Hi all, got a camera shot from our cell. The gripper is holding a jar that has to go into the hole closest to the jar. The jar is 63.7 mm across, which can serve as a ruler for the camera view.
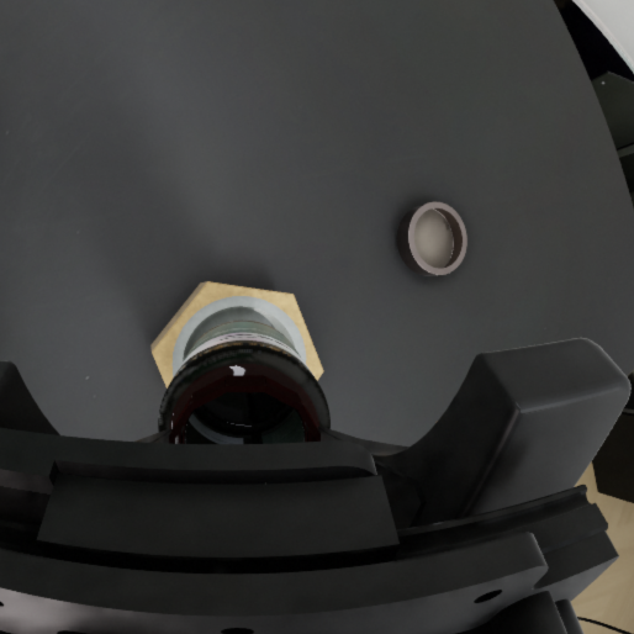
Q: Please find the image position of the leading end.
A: [242, 376]

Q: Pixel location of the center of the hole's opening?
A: [241, 363]

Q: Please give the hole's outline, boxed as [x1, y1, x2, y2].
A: [183, 306, 296, 419]

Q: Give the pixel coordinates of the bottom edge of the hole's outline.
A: [241, 419]

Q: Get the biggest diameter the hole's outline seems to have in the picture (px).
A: 115 px

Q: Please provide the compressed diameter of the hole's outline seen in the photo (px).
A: 112 px

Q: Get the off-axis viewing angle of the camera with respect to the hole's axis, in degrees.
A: 14 degrees

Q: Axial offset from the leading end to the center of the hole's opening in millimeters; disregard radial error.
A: Can't tell exactly when looking along the axis: about 12 to 41 mm. A side view would help.

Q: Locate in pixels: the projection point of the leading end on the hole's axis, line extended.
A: [249, 369]

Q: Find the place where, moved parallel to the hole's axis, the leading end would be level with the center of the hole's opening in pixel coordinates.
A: [235, 370]

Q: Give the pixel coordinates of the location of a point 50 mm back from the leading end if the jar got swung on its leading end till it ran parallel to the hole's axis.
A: [265, 395]

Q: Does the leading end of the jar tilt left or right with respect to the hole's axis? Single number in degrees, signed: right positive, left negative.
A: +11

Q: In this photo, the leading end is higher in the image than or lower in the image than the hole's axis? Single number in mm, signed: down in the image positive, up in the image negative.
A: +3.8

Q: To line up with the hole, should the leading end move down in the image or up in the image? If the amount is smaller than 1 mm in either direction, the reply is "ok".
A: Up

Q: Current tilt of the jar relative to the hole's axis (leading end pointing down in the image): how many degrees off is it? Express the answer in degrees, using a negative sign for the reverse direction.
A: -4

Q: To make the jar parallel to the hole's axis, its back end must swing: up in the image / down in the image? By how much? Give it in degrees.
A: Up, 4 degrees

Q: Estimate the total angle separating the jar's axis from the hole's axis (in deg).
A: 12 degrees
